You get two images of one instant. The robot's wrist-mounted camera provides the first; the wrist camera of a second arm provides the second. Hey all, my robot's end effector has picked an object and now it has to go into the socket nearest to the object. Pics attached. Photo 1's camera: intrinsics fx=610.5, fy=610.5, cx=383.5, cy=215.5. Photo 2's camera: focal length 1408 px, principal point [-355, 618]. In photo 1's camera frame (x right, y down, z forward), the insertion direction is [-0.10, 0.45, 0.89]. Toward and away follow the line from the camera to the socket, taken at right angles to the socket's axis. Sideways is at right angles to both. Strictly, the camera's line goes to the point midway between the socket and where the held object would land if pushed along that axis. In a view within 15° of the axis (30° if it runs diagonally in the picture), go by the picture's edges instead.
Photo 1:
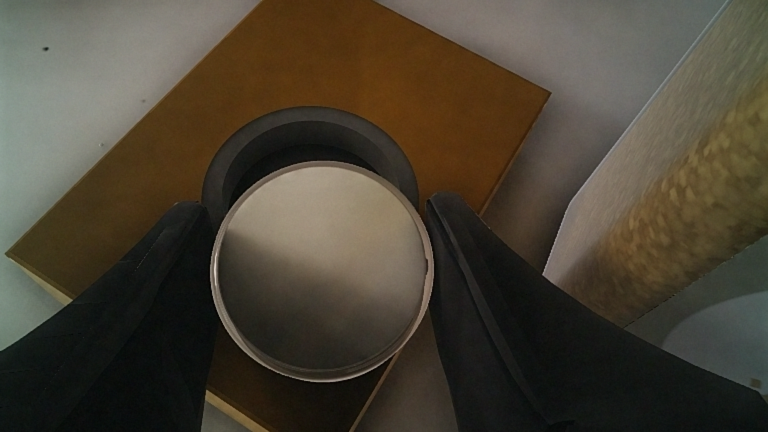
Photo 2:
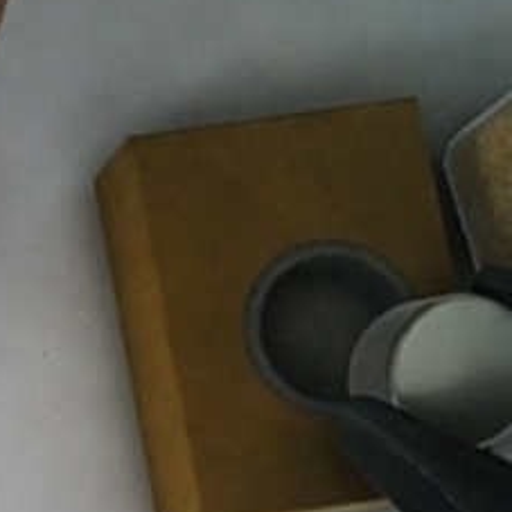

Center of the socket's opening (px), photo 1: [312, 193]
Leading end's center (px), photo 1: [325, 279]
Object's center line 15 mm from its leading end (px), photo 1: [323, 265]
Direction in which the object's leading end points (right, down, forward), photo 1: [-0.06, 0.27, 0.96]
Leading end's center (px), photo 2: [420, 379]
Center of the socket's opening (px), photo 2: [334, 328]
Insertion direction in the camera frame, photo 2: [-0.01, 0.10, 0.99]
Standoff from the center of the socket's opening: 6.9 mm
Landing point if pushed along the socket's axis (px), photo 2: [405, 386]
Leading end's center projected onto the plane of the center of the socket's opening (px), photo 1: [325, 291]
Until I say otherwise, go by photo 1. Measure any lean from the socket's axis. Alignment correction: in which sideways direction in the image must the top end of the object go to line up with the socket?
Right
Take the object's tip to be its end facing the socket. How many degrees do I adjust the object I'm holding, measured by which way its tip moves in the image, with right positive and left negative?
-2°
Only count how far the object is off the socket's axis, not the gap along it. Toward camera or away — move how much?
23.4 mm away from the camera.
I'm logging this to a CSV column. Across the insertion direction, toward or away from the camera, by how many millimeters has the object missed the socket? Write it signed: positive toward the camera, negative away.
23.4
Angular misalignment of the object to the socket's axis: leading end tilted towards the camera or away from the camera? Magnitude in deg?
Away, 11°
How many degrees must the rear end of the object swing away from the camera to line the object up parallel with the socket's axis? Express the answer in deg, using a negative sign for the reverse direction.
11
